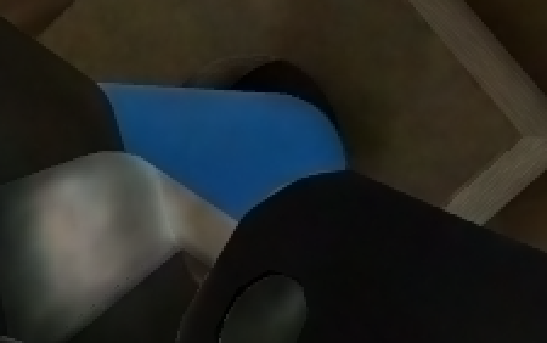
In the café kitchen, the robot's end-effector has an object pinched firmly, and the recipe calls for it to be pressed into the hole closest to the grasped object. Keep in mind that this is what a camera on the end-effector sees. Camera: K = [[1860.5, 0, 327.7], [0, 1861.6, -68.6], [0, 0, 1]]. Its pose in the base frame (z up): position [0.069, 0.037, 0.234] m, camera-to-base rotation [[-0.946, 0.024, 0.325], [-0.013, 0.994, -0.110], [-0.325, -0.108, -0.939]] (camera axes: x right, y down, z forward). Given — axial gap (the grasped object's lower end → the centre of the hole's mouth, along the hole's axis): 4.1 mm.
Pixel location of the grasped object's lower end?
(275, 169)
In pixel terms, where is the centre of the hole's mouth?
(248, 151)
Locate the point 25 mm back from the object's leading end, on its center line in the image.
(189, 176)
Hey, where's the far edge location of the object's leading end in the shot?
(204, 171)
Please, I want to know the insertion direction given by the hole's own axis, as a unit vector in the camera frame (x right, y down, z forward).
[0.33, 0.11, 0.94]
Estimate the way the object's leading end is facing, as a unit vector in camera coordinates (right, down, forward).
[0.32, 0.09, 0.94]
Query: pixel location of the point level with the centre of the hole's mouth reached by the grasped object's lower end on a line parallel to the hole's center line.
(287, 169)
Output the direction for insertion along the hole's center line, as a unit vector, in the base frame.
[0.00, 0.00, -1.00]
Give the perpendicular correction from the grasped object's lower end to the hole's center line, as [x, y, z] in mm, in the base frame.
[4.9, -1.9, 0.0]
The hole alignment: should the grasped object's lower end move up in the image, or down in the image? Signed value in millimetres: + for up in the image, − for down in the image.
2
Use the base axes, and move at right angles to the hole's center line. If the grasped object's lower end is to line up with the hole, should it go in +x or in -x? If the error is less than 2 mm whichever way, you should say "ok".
+x
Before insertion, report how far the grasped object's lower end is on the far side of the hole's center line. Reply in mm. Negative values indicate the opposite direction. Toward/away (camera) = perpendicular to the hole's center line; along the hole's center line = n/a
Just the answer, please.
-5
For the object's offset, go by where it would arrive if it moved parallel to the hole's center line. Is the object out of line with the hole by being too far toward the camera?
Yes
